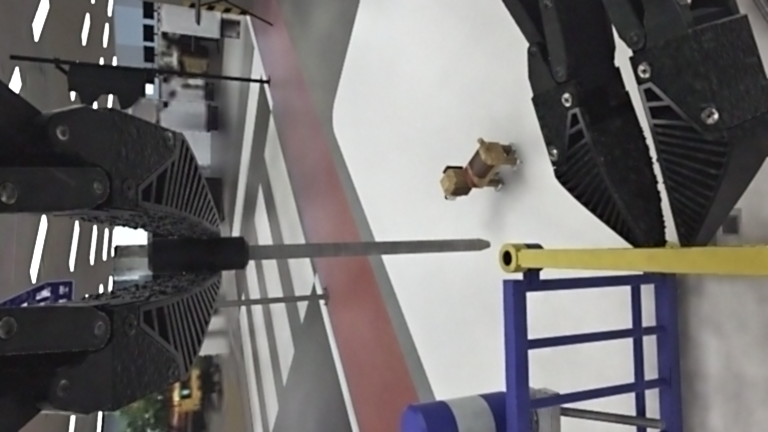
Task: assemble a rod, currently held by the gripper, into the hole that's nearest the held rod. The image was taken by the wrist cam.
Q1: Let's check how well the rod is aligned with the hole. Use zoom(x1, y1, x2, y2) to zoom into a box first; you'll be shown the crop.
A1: zoom(400, 180, 520, 300)
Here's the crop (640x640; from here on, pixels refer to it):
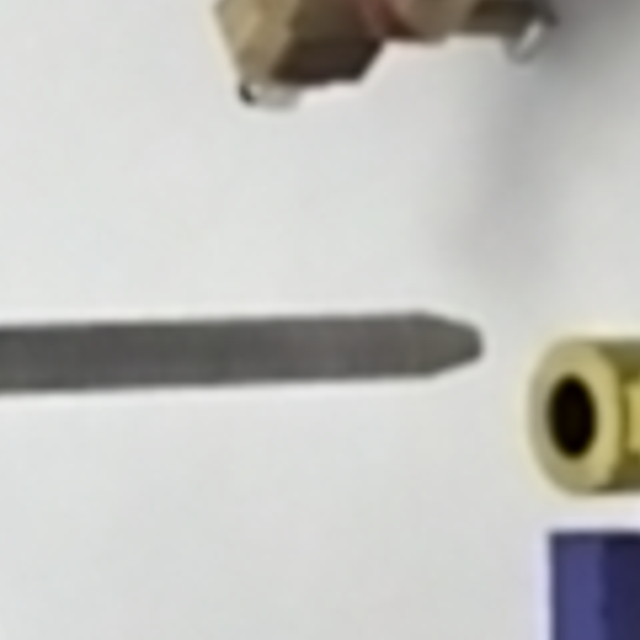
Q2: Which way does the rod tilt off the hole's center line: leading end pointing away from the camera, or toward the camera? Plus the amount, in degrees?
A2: 1° toward
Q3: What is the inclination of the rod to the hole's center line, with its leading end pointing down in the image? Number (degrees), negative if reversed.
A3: -1
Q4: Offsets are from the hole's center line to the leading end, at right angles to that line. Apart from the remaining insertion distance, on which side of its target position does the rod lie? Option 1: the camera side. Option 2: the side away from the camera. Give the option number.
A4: 2
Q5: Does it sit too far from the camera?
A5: Yes.
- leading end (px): (473, 343)
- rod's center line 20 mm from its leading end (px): (272, 350)
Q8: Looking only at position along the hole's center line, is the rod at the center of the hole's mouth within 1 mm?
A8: no
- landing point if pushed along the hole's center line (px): (558, 342)
